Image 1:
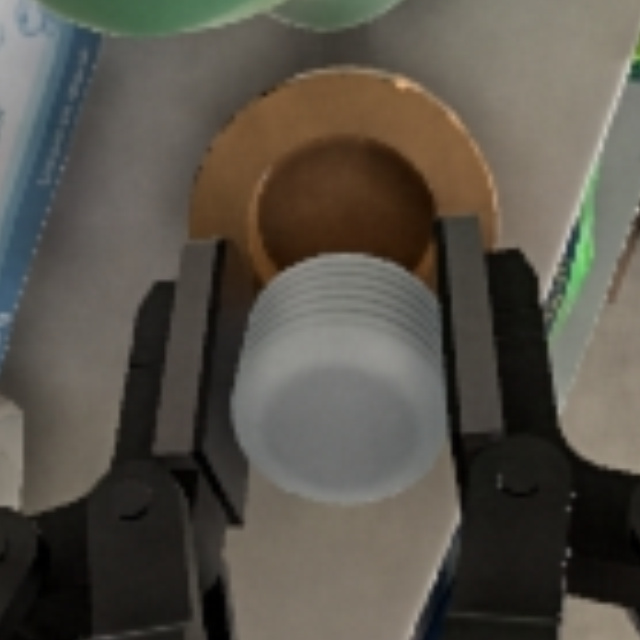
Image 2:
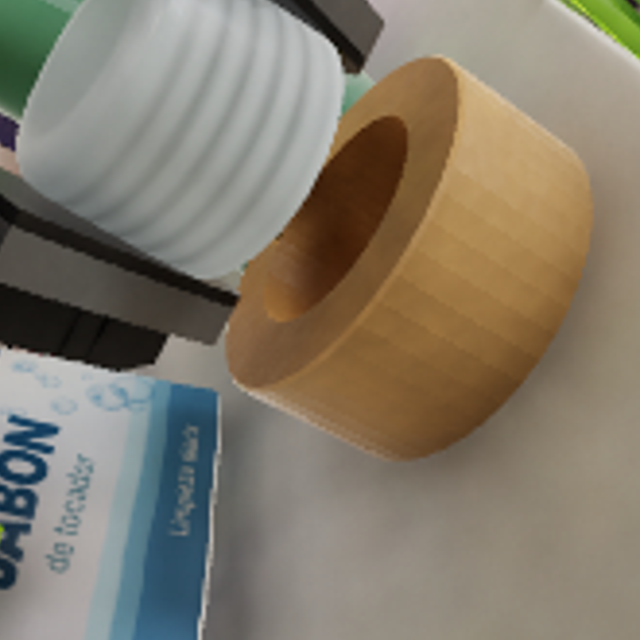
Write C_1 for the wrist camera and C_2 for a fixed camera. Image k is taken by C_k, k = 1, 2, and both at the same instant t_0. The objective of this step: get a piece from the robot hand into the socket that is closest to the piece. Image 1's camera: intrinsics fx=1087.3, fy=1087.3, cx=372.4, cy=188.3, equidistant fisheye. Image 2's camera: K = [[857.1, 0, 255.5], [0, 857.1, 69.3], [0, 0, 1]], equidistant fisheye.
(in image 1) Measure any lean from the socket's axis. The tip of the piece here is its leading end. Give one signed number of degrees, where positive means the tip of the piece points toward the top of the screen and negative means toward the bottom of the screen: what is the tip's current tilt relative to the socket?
14
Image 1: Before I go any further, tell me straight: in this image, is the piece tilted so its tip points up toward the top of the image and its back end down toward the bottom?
Yes
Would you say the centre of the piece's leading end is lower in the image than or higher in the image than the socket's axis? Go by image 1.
Lower
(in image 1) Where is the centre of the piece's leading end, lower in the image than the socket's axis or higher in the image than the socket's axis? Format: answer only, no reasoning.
Lower
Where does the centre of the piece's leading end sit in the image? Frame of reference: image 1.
(347, 342)
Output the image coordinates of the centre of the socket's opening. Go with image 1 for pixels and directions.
(342, 230)
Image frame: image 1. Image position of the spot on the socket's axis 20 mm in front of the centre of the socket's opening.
(336, 256)
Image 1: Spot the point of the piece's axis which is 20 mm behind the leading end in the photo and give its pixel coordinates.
(338, 419)
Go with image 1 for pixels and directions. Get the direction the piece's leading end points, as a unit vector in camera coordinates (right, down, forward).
[0.04, -0.39, 0.92]
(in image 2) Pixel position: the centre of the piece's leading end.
(250, 153)
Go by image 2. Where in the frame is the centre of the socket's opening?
(332, 215)
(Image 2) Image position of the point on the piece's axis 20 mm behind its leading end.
(99, 63)
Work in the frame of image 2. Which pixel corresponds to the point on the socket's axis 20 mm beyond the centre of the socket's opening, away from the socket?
(205, 135)
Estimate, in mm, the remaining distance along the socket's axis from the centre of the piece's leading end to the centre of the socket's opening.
17.0 mm
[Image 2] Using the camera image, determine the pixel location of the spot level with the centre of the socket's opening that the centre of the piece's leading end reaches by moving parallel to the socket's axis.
(370, 229)
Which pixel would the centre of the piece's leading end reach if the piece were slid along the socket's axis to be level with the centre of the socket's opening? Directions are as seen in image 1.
(351, 311)
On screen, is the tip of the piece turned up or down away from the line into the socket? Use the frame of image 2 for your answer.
up
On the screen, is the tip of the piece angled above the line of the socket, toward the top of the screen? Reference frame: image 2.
Yes
